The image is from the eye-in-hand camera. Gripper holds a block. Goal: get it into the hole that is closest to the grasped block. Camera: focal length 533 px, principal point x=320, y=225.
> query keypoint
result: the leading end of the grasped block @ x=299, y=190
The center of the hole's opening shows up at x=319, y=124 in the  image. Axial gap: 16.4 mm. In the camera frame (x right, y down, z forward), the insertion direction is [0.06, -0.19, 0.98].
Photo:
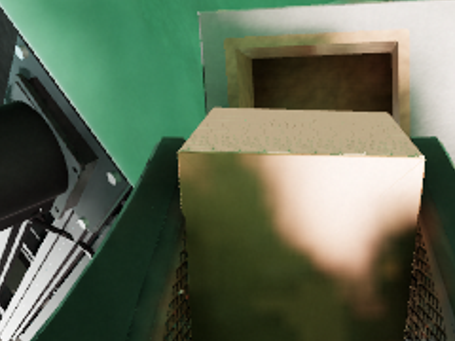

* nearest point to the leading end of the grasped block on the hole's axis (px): x=313, y=125

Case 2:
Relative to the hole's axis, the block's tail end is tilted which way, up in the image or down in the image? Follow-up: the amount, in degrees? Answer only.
down, 12°

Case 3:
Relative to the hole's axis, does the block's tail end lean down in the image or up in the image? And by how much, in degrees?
down, 12°
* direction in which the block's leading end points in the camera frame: [-0.04, -0.39, 0.92]

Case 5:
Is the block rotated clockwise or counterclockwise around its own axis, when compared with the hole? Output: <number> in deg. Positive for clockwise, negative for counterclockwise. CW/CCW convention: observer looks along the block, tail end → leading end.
4

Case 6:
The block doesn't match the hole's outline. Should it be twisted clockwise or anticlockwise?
anticlockwise

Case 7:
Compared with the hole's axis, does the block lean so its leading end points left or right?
left

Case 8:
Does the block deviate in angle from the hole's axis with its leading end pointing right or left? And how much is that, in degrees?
left, 5°
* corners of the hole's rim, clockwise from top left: x=235, y=48, x=398, y=40, x=400, y=198, x=245, y=203

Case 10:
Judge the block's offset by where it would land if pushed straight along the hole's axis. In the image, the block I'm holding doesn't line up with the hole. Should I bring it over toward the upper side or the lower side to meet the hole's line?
upper

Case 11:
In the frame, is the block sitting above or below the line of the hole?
Below
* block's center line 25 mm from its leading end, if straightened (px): x=282, y=212
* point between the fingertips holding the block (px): x=299, y=179

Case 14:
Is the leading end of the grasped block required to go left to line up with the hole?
no

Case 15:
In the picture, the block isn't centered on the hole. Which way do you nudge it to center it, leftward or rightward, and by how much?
Rightward, 2.6 mm
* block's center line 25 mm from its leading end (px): x=300, y=247
